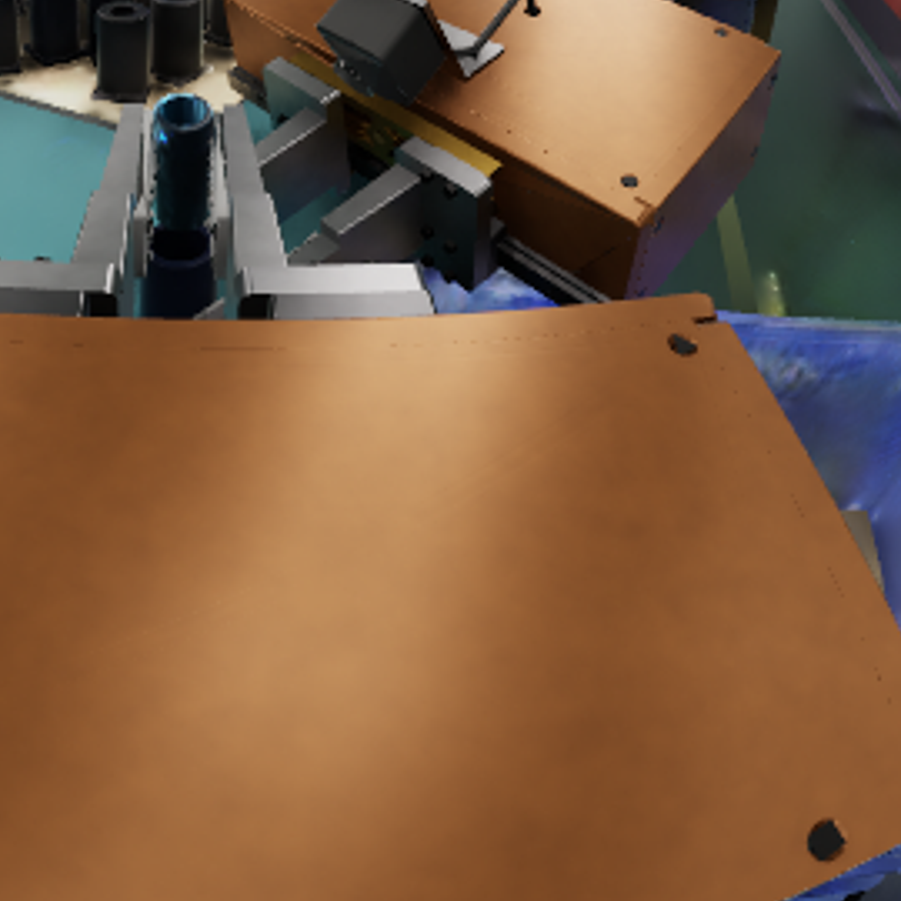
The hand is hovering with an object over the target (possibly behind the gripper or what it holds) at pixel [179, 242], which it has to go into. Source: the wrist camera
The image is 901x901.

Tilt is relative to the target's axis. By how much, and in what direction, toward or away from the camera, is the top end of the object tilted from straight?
11° toward the camera
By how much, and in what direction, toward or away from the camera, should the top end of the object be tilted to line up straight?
11° away from the camera
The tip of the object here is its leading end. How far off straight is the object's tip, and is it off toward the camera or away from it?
11°, away from the camera
